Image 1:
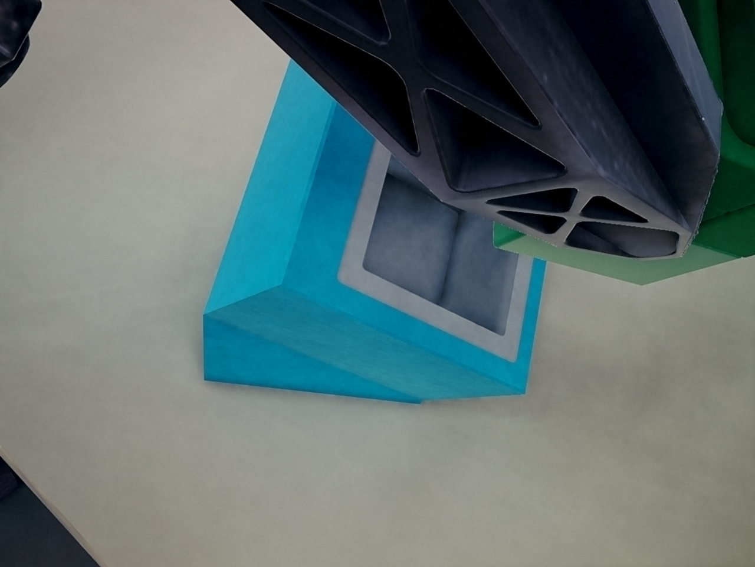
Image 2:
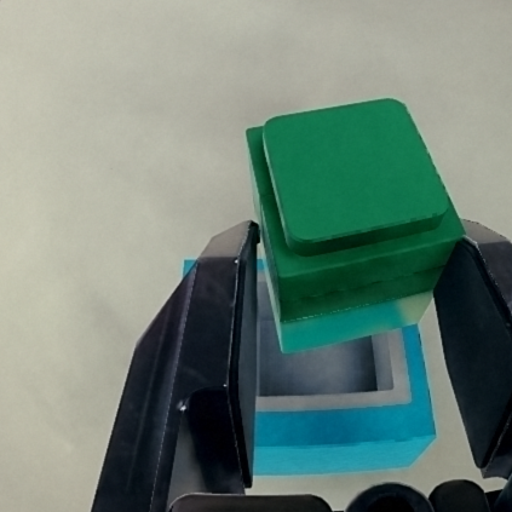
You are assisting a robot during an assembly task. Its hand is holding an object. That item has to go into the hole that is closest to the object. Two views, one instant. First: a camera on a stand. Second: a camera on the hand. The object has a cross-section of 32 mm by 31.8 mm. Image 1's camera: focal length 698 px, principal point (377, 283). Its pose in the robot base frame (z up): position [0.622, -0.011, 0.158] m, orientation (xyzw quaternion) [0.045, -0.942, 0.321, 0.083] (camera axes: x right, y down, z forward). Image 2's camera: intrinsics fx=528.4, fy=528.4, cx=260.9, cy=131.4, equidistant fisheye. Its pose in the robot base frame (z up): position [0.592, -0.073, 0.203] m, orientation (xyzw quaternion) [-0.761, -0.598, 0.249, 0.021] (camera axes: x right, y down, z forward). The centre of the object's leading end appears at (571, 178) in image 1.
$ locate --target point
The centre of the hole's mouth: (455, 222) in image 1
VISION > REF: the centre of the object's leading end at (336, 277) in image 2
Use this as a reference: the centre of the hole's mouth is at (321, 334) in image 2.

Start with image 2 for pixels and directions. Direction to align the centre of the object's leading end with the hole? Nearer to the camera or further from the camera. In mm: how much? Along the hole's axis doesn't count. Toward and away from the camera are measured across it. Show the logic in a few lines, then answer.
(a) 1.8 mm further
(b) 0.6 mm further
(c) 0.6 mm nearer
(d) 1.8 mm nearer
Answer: Image 2: leading end at (336, 277), hole at (321, 334)
Image 1: leading end at (571, 178), hole at (455, 222)
Let g be the gap along the axis, d the offset away from image 2's camera, and s the offset to the right in image 2
s ≈ 2.1 mm
In image 2 it looks 13.5 mm out along the axis: 0.45 g + 0.89 d - 0.01 s = 13.5
In image 1 it looks 20.8 mm out along the axis: 0.68 g + 0.46 d - 0.57 s = 20.8
Solving: g = 33.5 mm, d = -1.8 mm
Answer: a
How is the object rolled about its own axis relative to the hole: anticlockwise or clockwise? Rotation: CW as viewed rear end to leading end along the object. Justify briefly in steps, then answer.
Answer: Across its leading end, its midline runs from (268, 290) to (400, 262)
Matched to the hole, that would run from (267, 279) to (403, 273)
So it's rolled about 10° anticlockwise
Answer: anticlockwise
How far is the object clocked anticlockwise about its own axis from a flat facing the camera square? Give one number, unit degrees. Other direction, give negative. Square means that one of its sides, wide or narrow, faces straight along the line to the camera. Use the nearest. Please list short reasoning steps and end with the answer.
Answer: Across its leading end, its midline runs from (268, 290) to (400, 262)
Square to the camera, that would run from (268, 266) to (403, 286)
So it's rolled about 22° anticlockwise
Answer: 22
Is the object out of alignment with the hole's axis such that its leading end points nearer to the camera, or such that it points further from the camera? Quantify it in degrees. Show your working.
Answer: Leading end at (336, 277)
30 mm back along its center line: (346, 206)
If it were straight, that would be at (345, 190)
The difference has a component of 14.3 px nearer to the camera
At about 4.0 px/mm, that's 14.3 / 4.0 = 3.6 mm
Its rear end leans asin(3.6 / 30) = 7° that way, so its leading end points further from the camera
Answer: 7° further
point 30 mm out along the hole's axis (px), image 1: (565, 180)
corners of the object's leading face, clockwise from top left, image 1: (497, 65), (638, 121), (644, 287), (492, 247)
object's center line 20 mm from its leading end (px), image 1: (668, 129)
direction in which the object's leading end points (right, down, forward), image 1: [-0.45, 0.22, 0.86]
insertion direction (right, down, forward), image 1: [-0.55, 0.17, 0.82]
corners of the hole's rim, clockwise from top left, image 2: (255, 281), (378, 276), (394, 389), (254, 396)
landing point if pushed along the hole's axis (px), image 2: (328, 339)
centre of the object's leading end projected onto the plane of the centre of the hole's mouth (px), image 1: (446, 226)
